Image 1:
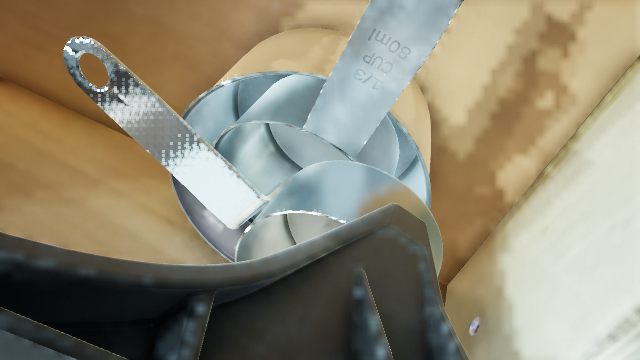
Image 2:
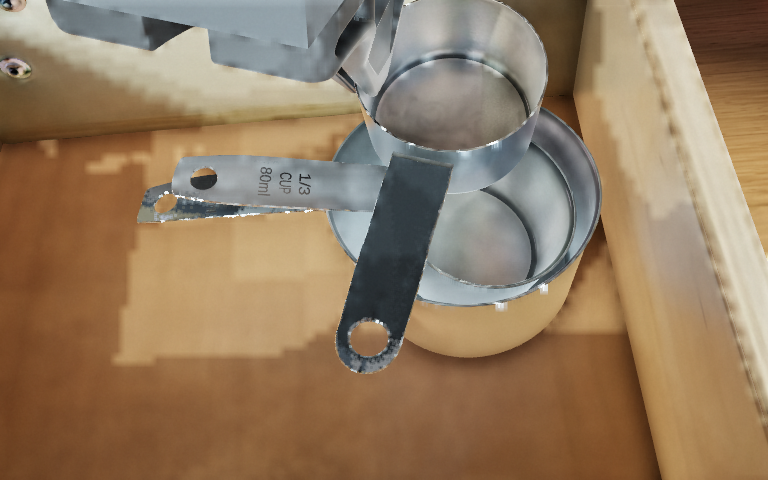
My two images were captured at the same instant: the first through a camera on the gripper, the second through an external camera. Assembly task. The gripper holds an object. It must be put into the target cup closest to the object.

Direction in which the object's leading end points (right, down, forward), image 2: [0.05, 0.41, 0.91]
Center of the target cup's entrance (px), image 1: (297, 194)
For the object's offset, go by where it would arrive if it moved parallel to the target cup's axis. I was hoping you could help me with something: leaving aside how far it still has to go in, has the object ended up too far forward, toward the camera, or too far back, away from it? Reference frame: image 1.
back
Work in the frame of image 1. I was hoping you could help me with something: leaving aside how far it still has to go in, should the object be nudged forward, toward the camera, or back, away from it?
forward
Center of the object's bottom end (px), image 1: (358, 230)
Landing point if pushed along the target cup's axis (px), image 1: (361, 221)
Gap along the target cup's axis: 5 mm
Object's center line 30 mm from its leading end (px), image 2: (454, 67)
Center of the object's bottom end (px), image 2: (450, 124)
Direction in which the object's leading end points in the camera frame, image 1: [0.38, -0.55, 0.74]
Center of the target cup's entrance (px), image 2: (460, 186)
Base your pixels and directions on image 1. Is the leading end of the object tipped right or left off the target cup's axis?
Right
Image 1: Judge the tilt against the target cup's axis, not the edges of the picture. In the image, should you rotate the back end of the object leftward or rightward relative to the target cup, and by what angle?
Rightward, 8°
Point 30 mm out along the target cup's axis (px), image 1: (267, 260)
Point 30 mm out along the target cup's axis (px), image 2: (460, 124)
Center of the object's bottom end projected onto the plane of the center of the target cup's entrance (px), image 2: (451, 133)
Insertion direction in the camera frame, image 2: [0.09, 0.52, 0.85]
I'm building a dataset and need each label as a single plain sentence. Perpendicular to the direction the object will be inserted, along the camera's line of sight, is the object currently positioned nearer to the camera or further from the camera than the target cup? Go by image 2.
It is positioned further from the camera.
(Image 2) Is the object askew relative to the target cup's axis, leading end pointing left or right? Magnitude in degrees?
Left, 2 degrees
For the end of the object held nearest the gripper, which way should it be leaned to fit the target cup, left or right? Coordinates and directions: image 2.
left
